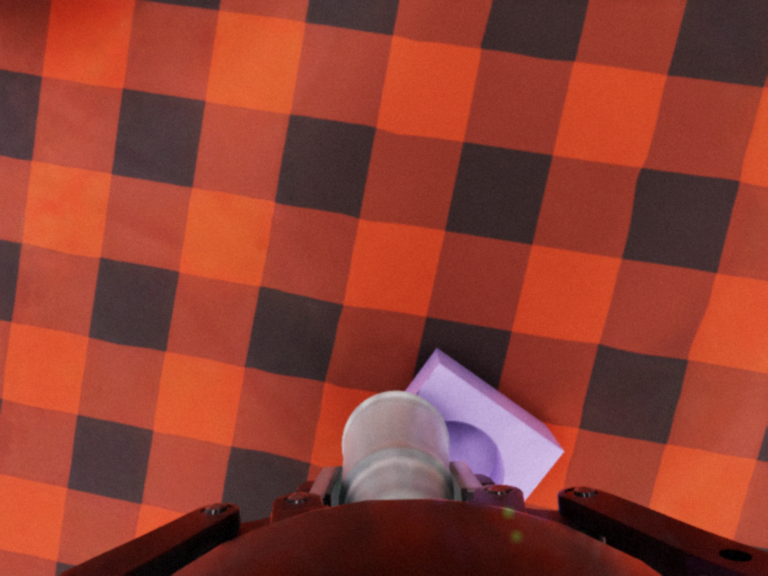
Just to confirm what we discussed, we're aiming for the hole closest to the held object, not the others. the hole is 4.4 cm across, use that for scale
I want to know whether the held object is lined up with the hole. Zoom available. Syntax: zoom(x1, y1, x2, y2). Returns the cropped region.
zoom(230, 206, 600, 576)
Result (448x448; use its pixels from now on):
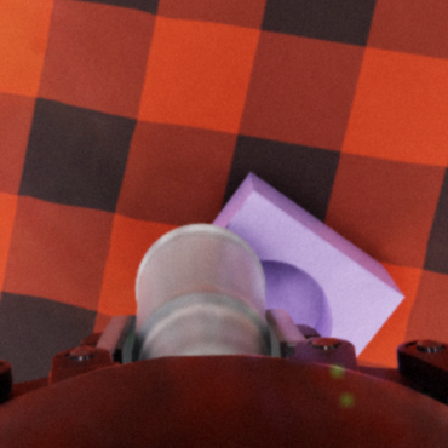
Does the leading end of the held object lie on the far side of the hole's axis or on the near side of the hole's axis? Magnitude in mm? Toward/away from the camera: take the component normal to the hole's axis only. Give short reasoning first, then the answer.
Leading end at (200, 285), hole at (268, 321)
Gap along the axis ≈ 6.2 mm
Pushed straight in, it lands at (201, 278)
Its miss has a component of 42.8 px to the near side
Scale that way ≈ 2.8 px/mm
Offset = 42.8 / 2.8 = 15.3 mm
Final answer: 15.3 mm to the near side
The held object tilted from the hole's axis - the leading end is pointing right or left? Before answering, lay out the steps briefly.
Leading end at (200, 285)
30 mm back along its center line: (202, 328)
If it were straight, that would be at (194, 328)
The difference has a component of 7.6 px right
At about 3.52 px/mm, that's 7.6 / 3.52 = 2.2 mm
Its tail end leans asin(2.2 / 30) = 4° that way, so its leading end points left
Final answer: Left
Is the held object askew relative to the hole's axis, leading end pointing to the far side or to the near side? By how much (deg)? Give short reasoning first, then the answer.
If it were straight, the held object would be seen about 23° from end-on
It's seen about 23° from end-on
Its tail end leans 23 - 23 = 0°
Final answer: 0°
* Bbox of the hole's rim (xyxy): [204, 260, 332, 382]
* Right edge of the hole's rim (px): (333, 323)
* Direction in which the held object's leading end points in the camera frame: [0.00, -0.09, 1.00]
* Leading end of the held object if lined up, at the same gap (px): (269, 330)
